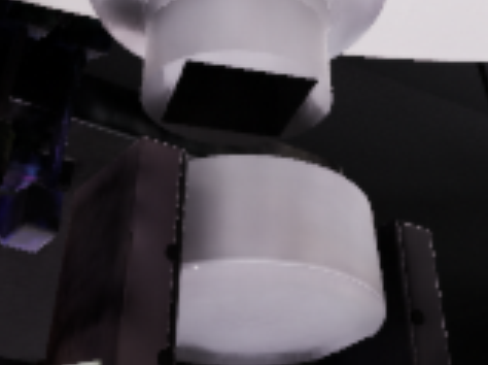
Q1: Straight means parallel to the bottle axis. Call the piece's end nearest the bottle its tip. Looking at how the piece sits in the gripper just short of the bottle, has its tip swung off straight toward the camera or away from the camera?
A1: Its tip has swung 5.5° away from the camera.

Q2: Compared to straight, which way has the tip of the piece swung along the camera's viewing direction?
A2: Away from the camera

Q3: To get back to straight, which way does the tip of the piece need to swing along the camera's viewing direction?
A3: Toward the camera

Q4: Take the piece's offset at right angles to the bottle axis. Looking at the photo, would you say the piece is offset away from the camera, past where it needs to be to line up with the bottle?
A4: Yes

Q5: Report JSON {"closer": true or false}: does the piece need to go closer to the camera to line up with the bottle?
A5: {"closer": true}

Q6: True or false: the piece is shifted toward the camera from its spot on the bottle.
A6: False

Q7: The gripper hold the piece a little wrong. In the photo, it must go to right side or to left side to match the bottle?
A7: Left side

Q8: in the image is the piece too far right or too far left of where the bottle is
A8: too far right
